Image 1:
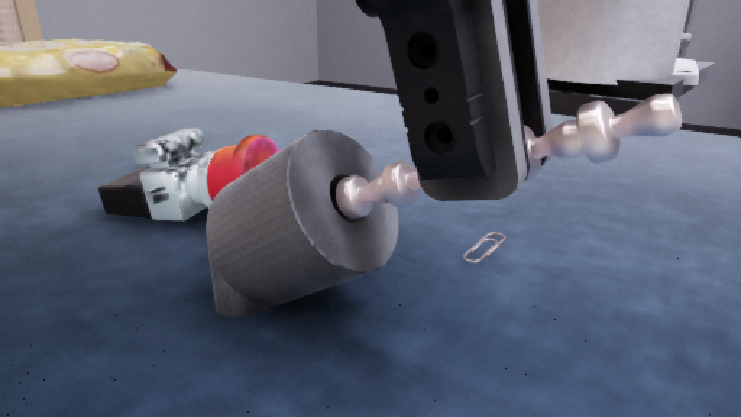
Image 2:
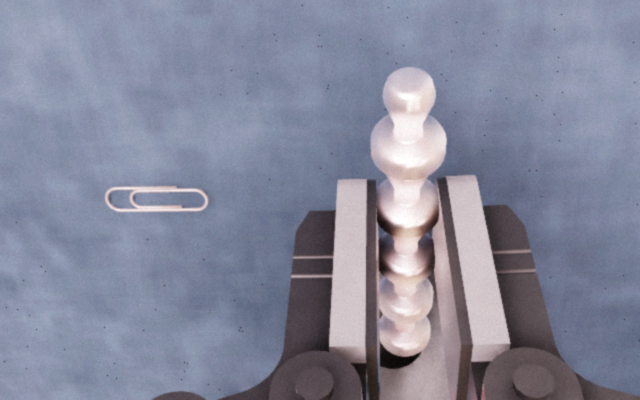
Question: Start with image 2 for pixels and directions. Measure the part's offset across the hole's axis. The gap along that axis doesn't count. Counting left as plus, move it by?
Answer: 2.6 mm
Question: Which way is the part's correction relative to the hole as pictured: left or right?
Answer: Left
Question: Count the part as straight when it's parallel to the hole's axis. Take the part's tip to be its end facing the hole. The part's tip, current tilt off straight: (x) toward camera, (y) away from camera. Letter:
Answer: x
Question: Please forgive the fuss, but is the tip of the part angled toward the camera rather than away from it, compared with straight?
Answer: Yes
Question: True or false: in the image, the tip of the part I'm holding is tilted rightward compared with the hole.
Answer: False
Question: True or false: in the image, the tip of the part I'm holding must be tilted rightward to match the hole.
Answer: True
